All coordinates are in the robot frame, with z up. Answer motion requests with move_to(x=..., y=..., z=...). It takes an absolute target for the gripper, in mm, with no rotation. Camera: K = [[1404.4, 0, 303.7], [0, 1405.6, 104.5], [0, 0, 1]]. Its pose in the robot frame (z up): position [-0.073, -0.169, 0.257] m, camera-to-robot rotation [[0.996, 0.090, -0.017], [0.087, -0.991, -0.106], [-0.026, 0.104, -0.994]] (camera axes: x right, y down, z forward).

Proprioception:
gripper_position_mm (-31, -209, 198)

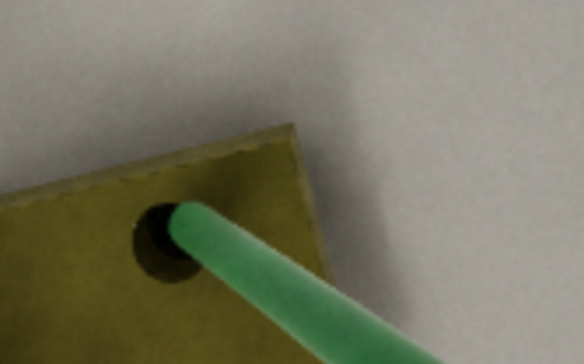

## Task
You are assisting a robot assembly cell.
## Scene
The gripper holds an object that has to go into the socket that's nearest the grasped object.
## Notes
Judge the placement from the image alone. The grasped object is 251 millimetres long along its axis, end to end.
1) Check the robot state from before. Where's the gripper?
(-31, -209, 198)
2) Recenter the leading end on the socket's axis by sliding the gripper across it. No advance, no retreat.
move_to(x=-35, y=-213, z=198)
